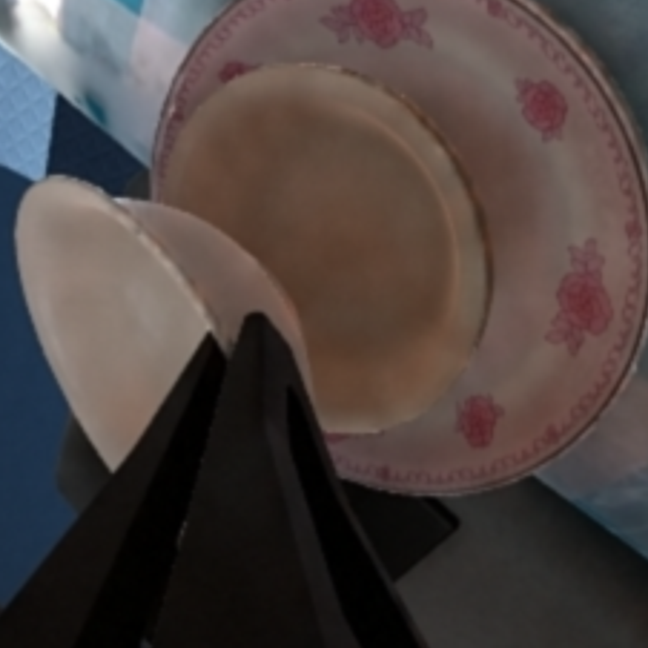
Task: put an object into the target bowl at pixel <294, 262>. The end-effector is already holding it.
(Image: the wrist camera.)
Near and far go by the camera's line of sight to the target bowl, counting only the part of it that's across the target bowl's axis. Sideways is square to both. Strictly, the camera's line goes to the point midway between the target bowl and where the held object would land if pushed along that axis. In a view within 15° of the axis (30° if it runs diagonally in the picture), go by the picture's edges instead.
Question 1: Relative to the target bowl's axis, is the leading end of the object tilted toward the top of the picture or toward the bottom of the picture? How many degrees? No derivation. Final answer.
Up, 1.1°
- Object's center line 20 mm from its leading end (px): [196, 349]
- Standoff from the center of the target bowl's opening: 14.1 mm
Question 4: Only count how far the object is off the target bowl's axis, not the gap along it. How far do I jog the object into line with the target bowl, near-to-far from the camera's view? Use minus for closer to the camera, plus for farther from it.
-15.6 mm
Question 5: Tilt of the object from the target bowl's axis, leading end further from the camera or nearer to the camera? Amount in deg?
Nearer, 11.1°
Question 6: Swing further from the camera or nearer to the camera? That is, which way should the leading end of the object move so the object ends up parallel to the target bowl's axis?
Further
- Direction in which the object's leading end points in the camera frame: [0.71, -0.40, 0.58]
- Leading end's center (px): [247, 319]
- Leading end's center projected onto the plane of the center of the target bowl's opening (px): [274, 303]
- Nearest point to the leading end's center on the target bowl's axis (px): [266, 276]
